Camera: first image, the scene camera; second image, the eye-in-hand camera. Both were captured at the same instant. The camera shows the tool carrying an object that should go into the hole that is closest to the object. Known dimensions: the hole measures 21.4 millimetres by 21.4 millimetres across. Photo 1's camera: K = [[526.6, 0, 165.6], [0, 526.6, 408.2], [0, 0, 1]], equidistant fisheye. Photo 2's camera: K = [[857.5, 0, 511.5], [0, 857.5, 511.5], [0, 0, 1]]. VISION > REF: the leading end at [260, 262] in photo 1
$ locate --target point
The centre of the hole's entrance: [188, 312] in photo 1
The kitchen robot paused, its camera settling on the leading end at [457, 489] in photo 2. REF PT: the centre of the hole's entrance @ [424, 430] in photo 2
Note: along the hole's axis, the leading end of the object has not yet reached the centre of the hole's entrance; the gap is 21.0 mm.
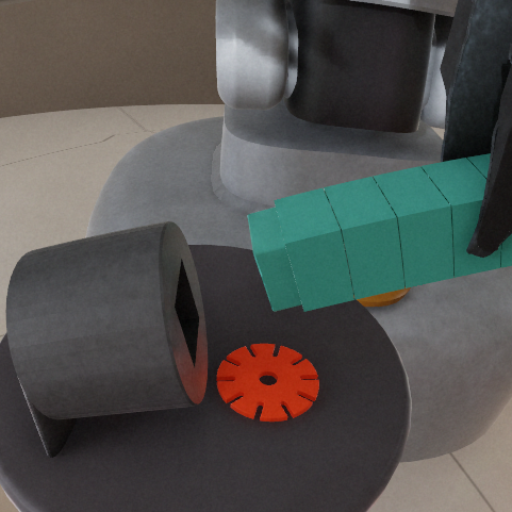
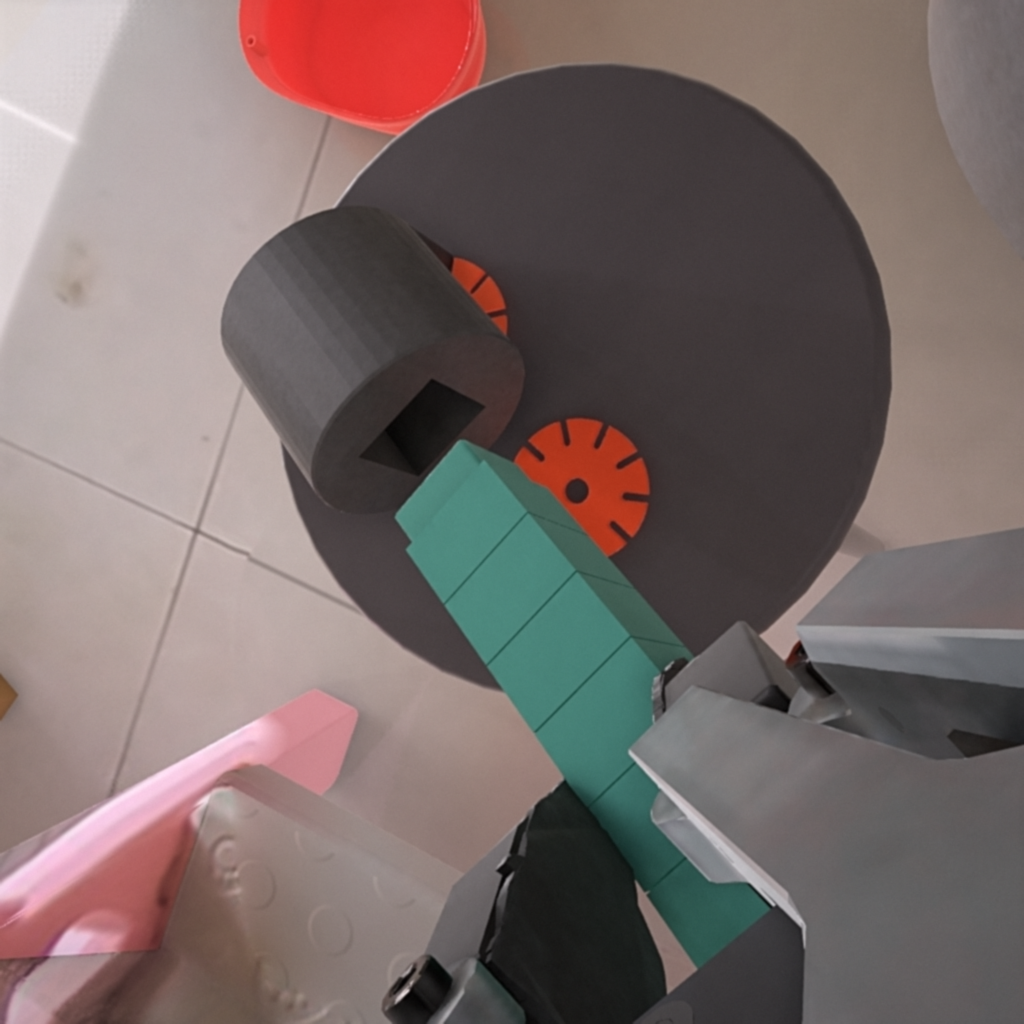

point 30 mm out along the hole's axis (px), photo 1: [301, 298]
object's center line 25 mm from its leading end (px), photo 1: [357, 238]
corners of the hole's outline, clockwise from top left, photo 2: [431, 378], [486, 406], [418, 476], [358, 457]
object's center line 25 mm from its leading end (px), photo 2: [534, 588]
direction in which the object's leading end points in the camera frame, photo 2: [-0.54, -0.66, 0.52]
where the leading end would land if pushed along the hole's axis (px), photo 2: [398, 410]
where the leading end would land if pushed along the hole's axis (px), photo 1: [178, 274]
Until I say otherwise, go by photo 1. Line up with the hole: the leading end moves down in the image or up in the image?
down
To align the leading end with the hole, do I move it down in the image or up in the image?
down
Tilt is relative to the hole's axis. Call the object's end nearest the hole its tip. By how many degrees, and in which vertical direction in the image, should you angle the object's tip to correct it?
7.1° up
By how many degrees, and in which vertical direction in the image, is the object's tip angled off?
7.1° down
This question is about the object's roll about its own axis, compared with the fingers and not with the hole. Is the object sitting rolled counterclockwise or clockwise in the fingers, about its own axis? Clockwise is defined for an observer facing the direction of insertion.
counterclockwise
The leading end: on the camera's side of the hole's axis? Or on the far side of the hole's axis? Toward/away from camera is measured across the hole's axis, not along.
camera's side
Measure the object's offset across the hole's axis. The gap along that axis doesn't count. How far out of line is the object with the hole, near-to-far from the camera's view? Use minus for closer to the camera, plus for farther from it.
-5.3 mm
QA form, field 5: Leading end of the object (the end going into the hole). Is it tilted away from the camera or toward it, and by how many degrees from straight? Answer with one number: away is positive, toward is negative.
1.6°
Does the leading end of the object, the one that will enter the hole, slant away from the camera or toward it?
away
